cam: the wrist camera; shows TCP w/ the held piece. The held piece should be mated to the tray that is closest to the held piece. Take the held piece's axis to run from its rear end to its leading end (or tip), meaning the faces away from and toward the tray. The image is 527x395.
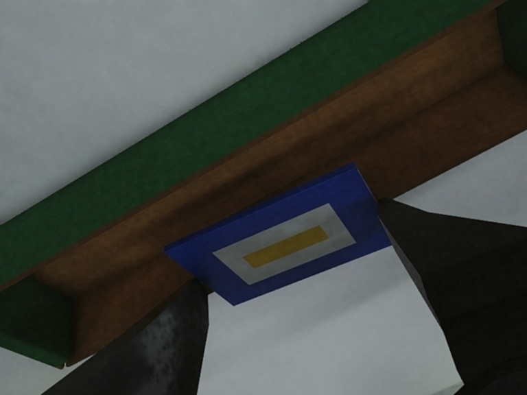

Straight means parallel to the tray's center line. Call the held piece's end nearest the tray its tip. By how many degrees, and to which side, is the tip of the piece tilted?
7° to the right
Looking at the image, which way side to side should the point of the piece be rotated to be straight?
Left
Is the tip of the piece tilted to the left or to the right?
The tip is tilted to the right.
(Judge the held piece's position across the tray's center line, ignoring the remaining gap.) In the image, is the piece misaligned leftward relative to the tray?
No
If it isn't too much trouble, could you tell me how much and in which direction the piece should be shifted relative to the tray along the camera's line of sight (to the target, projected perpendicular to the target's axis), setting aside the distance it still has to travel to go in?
10.0 mm toward the camera
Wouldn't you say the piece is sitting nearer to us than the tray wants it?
No
